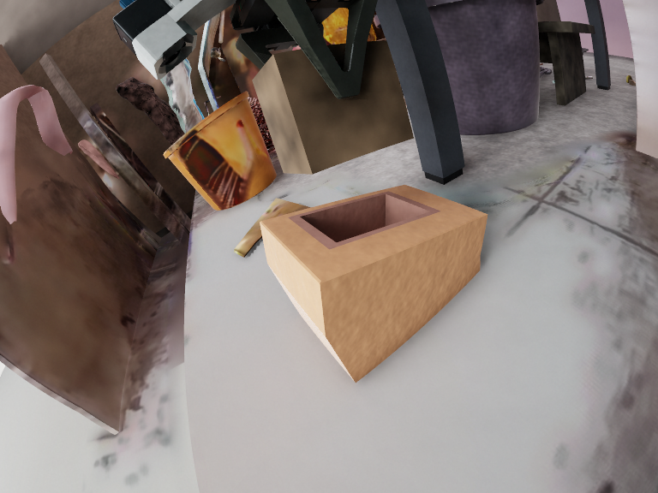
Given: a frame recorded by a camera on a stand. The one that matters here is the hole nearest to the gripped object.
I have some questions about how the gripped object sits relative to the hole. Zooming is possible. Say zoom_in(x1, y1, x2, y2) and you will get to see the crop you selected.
zoom_in(230, 50, 500, 320)
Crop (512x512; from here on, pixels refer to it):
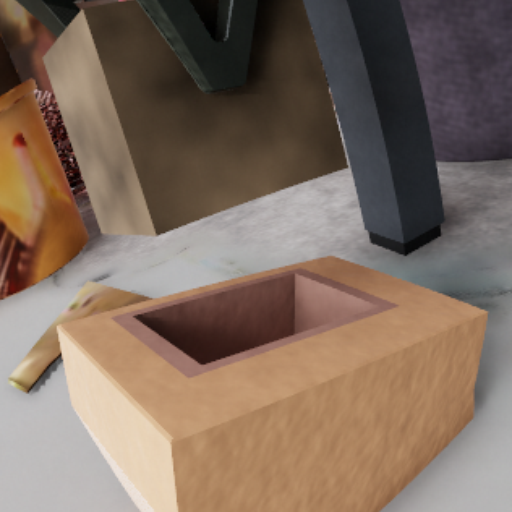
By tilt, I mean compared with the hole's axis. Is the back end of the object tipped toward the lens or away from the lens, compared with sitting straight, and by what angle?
Away from the lens, 2°
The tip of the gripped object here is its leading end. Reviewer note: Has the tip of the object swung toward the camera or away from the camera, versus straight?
The tip has swung 2° toward the camera.
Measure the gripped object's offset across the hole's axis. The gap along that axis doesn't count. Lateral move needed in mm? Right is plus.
11.2 mm
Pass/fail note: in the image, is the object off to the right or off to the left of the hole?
Off to the left
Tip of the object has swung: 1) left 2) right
2
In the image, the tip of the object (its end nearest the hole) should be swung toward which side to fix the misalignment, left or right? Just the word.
left
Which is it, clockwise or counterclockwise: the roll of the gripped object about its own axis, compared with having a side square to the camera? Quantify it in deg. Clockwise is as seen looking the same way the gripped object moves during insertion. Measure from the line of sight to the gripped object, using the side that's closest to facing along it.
counterclockwise, 31°
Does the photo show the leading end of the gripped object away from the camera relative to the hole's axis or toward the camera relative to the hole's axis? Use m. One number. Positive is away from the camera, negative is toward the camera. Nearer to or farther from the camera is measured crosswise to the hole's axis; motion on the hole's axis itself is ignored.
0.0062
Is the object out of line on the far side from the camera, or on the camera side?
On the far side from the camera, 6.2 mm.
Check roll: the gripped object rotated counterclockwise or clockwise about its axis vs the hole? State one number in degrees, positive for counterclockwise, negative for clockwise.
-1
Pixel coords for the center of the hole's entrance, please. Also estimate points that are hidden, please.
(257, 310)
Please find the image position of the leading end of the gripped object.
(223, 198)
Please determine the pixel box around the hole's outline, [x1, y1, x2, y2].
[132, 273, 379, 365]
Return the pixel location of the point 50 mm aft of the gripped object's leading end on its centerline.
(184, 67)
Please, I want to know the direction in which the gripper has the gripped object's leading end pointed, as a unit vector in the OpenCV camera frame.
[0.28, 0.87, 0.41]
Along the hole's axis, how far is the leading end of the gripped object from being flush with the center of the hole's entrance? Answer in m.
0.0418 m
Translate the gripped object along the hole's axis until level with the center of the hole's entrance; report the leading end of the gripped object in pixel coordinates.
(228, 304)
